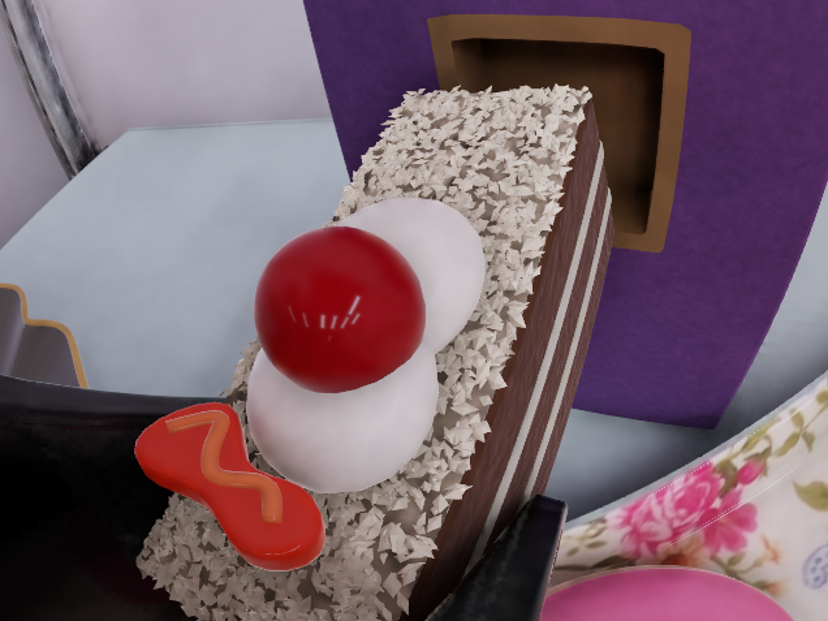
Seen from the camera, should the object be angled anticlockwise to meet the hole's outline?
No
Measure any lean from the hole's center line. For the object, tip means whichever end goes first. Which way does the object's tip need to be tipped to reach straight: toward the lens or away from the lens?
Away from the lens, by 11°.
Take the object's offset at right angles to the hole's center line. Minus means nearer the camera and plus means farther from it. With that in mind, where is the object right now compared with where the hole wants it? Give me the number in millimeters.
+2.1 mm
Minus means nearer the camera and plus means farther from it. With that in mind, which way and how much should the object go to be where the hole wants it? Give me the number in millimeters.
-2.1 mm
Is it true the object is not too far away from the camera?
No
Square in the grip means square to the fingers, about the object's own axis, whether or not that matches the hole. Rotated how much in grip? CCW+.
+5°
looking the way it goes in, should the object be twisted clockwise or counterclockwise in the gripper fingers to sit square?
clockwise
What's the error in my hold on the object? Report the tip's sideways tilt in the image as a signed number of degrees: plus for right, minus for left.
-5°
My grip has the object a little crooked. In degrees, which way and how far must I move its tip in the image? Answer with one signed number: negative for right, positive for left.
-5°
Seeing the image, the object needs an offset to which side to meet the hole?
The right
